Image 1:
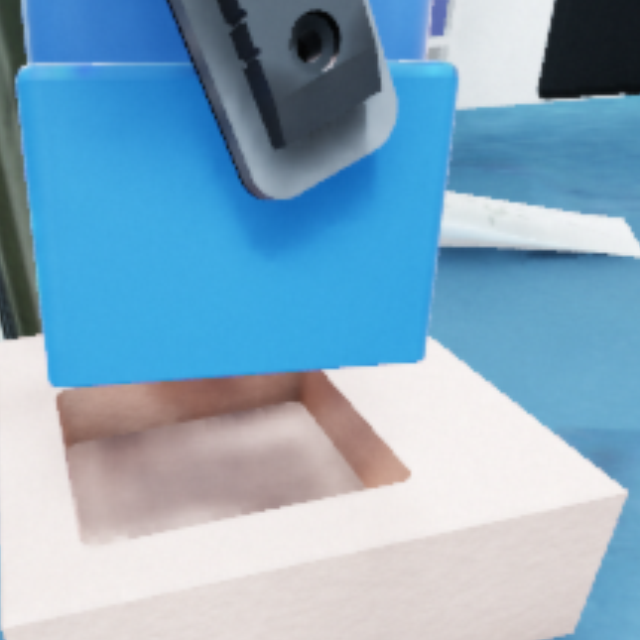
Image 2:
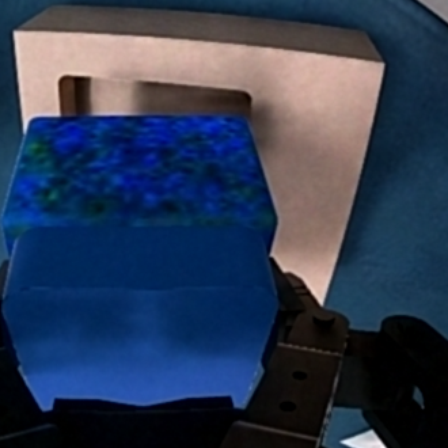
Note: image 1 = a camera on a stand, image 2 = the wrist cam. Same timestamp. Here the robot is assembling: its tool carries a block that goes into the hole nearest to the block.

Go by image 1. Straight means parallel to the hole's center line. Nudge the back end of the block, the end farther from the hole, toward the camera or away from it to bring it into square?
Toward the camera
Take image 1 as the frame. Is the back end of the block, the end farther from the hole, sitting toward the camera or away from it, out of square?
Away from it
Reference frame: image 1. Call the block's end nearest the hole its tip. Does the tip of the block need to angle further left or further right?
Further right
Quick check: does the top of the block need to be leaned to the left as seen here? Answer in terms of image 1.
Yes.
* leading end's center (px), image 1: (205, 343)
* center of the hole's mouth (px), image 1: (210, 429)
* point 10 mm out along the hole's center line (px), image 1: (207, 388)
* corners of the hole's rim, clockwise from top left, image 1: (54, 391), (300, 345), (417, 479), (80, 550)
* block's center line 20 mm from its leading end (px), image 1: (204, 236)
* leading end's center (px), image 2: (138, 200)
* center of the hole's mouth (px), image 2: (150, 167)
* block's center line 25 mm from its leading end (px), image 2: (138, 257)
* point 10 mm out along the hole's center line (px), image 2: (144, 182)
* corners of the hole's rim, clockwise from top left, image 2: (57, 74), (253, 91), (233, 251), (69, 228)
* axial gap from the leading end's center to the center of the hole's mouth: 20.0 mm
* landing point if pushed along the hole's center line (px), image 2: (150, 168)
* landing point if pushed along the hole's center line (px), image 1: (211, 429)
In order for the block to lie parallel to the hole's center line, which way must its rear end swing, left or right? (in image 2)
left
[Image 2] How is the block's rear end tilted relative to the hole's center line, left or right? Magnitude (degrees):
14.5° right
